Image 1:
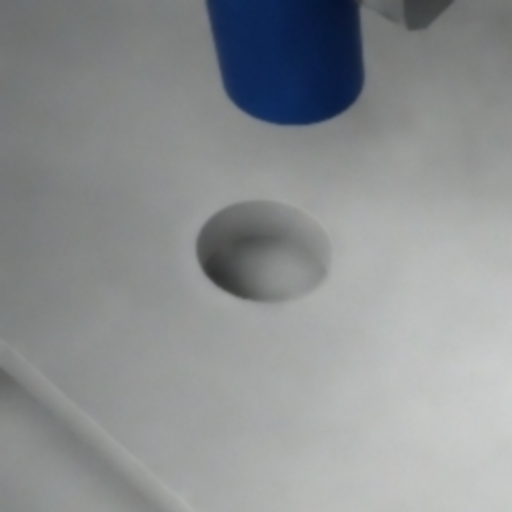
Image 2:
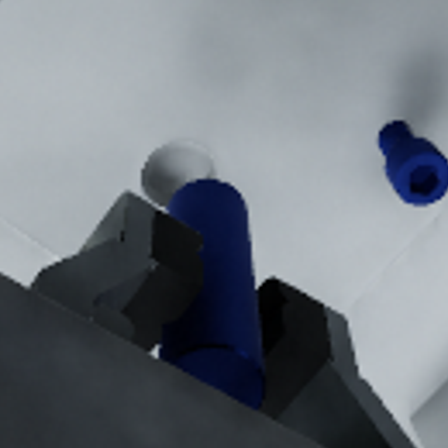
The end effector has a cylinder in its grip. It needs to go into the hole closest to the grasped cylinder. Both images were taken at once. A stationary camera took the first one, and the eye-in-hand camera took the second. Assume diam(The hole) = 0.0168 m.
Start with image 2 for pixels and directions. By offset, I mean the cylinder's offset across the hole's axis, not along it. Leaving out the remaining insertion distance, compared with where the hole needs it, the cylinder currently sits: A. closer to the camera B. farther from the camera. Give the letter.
A
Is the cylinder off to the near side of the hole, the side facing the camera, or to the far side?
near
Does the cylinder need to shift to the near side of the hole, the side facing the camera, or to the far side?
far
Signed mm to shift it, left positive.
3.8 mm
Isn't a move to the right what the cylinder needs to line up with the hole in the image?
No
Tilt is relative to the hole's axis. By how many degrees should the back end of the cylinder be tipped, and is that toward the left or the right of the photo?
7°, toward the right.
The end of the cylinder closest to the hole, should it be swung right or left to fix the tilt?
It should be swung left.
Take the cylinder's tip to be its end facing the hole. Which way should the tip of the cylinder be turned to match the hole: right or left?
Left
